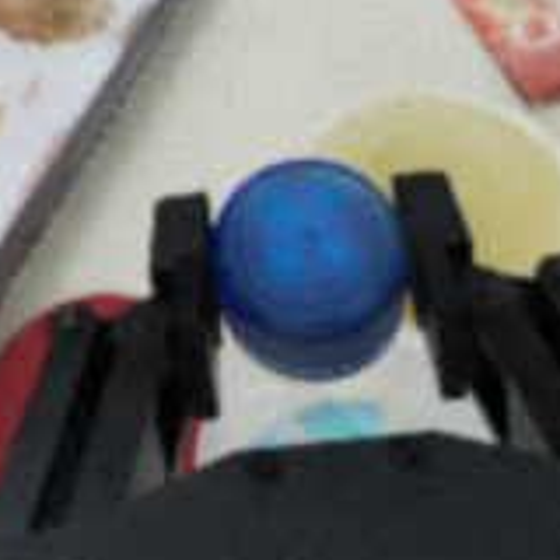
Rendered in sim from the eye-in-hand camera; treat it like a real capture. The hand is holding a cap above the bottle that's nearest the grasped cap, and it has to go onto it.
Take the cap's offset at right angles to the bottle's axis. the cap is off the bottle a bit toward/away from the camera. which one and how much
away, 7 mm

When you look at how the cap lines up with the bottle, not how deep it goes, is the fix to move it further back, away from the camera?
No

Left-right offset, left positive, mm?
6 mm

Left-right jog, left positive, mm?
-6 mm
